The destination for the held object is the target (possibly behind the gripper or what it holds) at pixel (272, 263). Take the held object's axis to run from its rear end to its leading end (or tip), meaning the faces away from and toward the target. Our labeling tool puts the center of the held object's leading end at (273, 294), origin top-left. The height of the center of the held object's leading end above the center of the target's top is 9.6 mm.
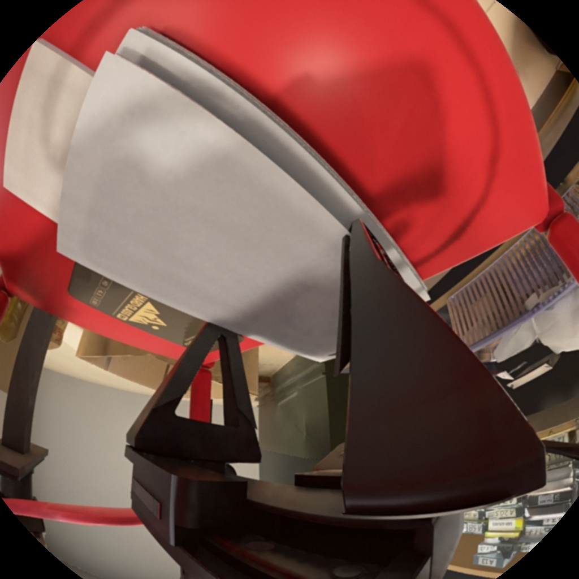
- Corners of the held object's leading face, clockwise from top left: (117, 52), (427, 324), (320, 361), (60, 249)
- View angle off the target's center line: 50°
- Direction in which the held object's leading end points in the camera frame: [-0.02, -0.83, 0.56]
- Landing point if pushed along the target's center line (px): (274, 276)
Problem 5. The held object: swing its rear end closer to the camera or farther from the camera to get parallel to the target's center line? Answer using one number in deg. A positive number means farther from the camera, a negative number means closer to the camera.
0
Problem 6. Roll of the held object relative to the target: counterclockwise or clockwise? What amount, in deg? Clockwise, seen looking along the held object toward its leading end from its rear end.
1° clockwise
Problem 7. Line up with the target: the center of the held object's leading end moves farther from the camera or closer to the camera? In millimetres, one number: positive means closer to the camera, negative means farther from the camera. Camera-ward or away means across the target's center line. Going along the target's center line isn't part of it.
8.5
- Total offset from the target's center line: 8.6 mm
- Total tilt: 1°
